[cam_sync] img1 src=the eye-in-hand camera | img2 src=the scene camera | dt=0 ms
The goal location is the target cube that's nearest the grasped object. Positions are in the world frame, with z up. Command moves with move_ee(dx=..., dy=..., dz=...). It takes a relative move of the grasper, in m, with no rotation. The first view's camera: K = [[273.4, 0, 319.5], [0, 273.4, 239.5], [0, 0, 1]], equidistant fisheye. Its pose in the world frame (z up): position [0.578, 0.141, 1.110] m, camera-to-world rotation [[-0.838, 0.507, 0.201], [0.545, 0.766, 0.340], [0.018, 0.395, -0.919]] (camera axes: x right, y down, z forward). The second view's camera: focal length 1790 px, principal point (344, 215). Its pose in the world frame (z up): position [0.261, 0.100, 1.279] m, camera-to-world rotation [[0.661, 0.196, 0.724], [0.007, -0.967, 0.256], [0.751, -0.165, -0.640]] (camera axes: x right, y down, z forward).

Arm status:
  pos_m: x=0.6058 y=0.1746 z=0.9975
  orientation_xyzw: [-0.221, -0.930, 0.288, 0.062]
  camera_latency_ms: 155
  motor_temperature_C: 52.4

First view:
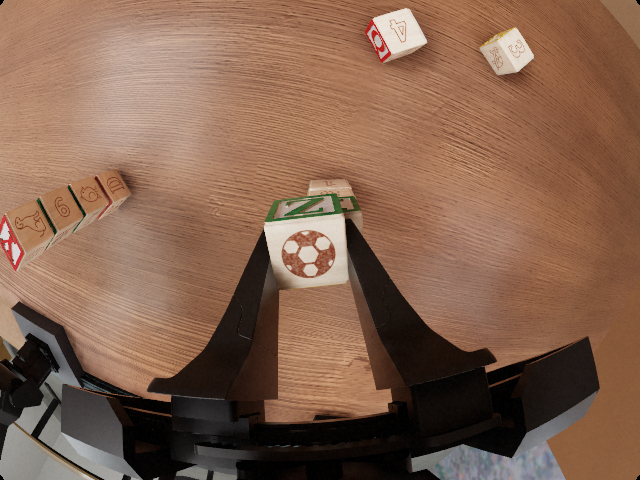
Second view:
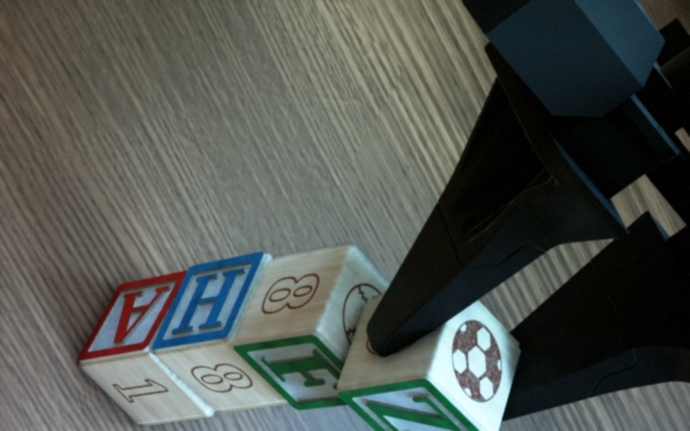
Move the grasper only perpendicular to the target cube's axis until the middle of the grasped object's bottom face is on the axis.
move_ee(dx=-0.0053, dy=0.0137, dz=0.0000)
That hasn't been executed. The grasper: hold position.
move_ee(dx=0.0000, dy=0.0000, dz=0.0000)
